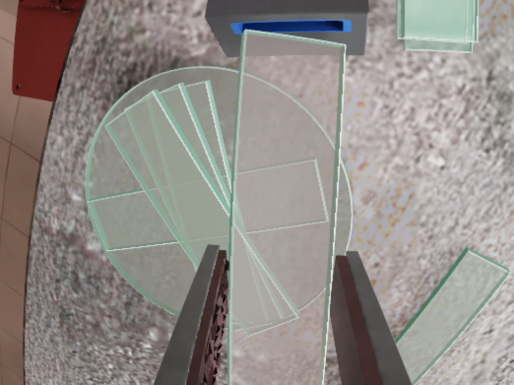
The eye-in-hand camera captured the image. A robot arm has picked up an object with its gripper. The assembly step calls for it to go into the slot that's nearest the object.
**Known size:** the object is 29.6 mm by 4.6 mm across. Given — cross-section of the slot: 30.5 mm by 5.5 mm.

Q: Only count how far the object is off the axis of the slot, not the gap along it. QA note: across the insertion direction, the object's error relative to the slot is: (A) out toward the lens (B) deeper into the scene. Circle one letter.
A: A

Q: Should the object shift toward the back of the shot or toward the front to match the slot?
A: Toward the back

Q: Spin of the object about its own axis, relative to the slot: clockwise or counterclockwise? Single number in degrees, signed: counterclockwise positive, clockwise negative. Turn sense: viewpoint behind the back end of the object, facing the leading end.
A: -24

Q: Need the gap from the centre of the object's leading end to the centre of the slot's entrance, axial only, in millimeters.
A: 5 mm

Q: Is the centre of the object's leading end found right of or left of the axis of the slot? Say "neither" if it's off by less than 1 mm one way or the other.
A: right

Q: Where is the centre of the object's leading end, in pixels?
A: [295, 38]

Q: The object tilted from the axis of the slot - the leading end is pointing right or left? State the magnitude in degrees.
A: right, 1°

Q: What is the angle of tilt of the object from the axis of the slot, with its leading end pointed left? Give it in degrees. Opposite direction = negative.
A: -1

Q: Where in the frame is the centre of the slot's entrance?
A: [290, 26]

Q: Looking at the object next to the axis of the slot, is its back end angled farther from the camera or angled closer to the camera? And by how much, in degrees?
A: farther, 14°

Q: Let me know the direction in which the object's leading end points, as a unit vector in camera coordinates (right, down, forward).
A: [0.06, -1.00, -0.04]

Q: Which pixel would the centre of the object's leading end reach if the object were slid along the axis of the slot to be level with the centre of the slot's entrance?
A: [296, 23]

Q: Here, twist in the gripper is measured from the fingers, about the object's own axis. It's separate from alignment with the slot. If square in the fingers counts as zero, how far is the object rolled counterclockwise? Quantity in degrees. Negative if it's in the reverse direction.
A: -15

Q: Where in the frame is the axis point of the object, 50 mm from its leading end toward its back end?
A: [284, 216]

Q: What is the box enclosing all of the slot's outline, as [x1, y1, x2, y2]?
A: [237, 20, 343, 33]
